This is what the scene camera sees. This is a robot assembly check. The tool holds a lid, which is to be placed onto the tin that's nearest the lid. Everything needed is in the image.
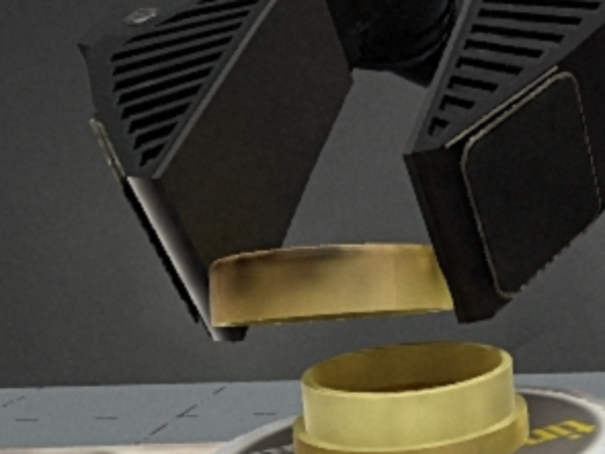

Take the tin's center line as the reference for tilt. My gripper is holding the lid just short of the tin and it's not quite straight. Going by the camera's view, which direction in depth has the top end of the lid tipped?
Away from the camera

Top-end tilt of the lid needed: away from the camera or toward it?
The top end needs tilting 12.9° toward the camera.

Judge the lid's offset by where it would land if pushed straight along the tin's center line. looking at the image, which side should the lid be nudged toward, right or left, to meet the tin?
right

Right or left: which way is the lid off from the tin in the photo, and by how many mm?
Left, 8 mm

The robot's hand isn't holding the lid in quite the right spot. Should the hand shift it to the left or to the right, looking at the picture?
It should shift it to the right.
